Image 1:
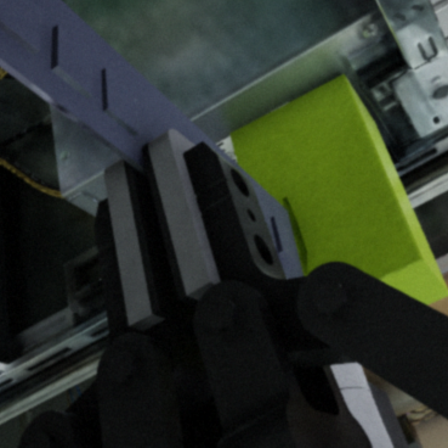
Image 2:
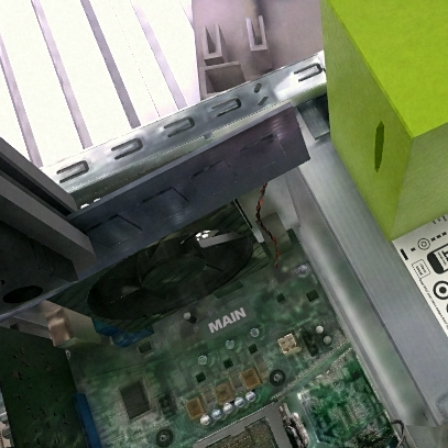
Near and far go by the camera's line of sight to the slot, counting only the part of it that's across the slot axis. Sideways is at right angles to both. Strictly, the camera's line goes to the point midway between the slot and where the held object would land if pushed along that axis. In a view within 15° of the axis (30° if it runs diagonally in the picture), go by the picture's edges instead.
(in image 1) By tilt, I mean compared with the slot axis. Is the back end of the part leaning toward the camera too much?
No
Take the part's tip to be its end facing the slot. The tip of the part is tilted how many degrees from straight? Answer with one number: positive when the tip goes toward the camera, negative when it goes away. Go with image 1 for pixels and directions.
+5°
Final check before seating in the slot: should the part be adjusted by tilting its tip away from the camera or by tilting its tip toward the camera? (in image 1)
It should be adjusted by tilting its tip 5° away from the camera.
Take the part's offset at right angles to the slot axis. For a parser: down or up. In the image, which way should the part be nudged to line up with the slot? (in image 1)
up
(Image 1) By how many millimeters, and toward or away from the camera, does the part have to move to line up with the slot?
17.3 mm away from the camera.
